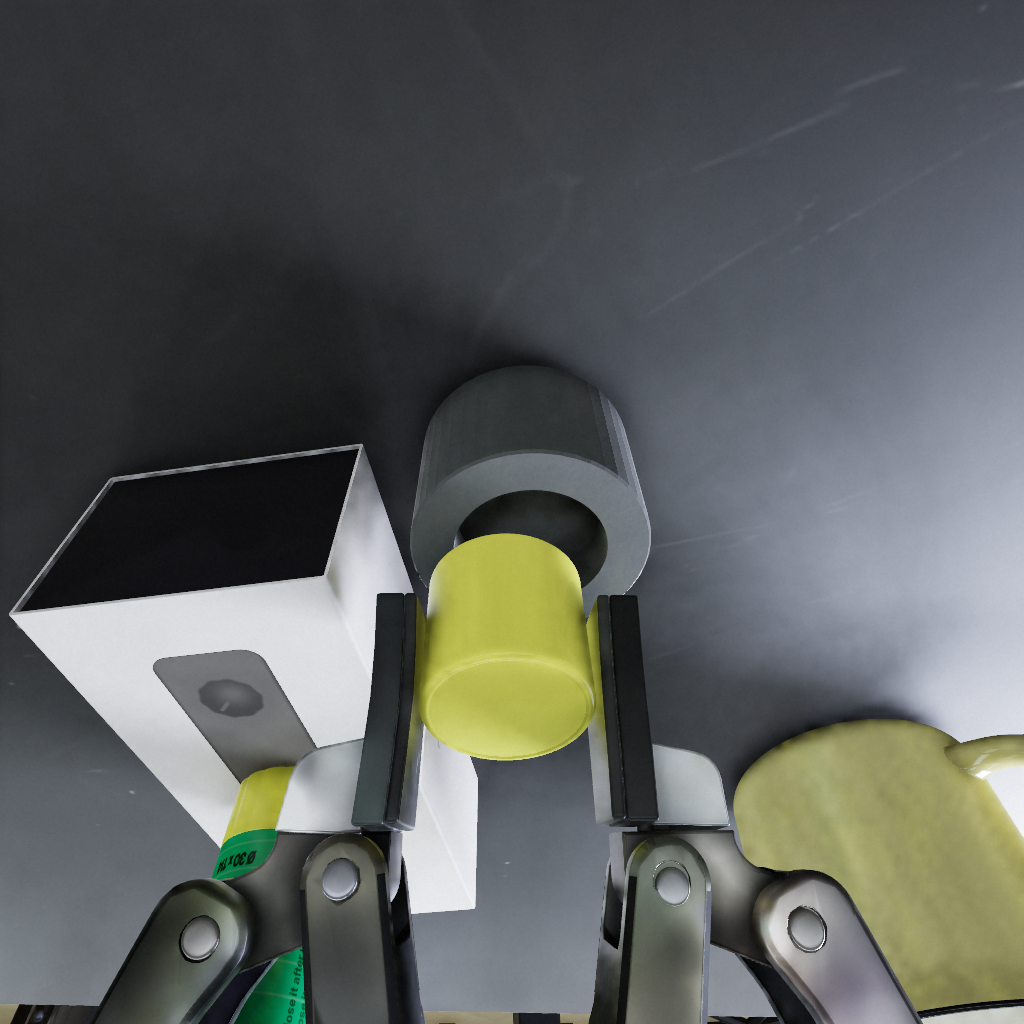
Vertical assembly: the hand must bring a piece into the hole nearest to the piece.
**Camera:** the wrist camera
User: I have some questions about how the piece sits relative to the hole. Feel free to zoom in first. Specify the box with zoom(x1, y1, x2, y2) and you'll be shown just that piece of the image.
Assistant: zoom(340, 400, 720, 780)
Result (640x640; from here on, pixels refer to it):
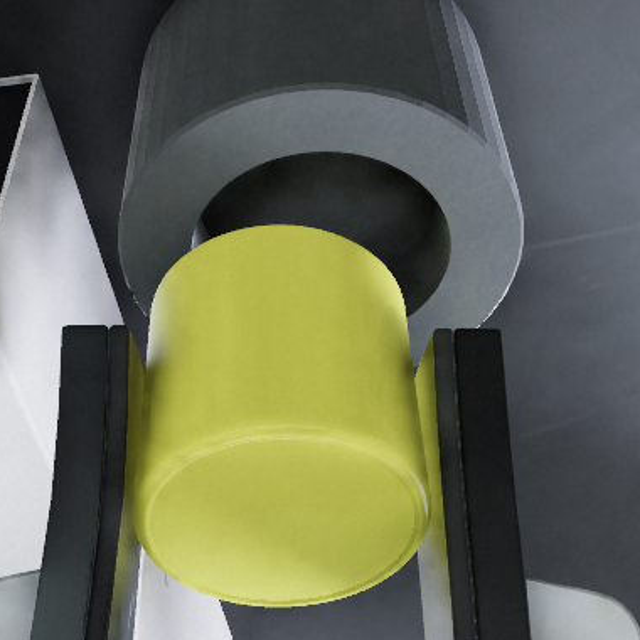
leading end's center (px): [278, 321]
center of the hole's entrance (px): [321, 254]
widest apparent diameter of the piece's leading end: 254 px
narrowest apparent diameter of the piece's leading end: 182 px
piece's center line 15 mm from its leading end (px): [280, 418]
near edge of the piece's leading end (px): [273, 223]
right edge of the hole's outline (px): [450, 250]
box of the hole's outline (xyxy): [192, 152, 451, 343]
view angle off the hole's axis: 42 degrees
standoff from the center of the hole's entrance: 6.8 mm
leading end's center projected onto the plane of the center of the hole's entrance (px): [277, 281]
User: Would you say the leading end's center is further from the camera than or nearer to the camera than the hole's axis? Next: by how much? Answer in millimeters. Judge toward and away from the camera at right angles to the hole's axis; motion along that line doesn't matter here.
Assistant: 4.3 mm further
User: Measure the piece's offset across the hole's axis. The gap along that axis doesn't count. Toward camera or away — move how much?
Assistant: 4.3 mm toward the camera.
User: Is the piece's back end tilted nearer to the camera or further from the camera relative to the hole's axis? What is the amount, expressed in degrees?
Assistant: 1 degree nearer
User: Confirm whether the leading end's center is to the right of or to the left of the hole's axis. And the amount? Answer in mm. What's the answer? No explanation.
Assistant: 5.5 mm left
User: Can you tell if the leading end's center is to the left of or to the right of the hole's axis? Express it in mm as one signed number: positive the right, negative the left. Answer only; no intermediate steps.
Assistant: -5.5
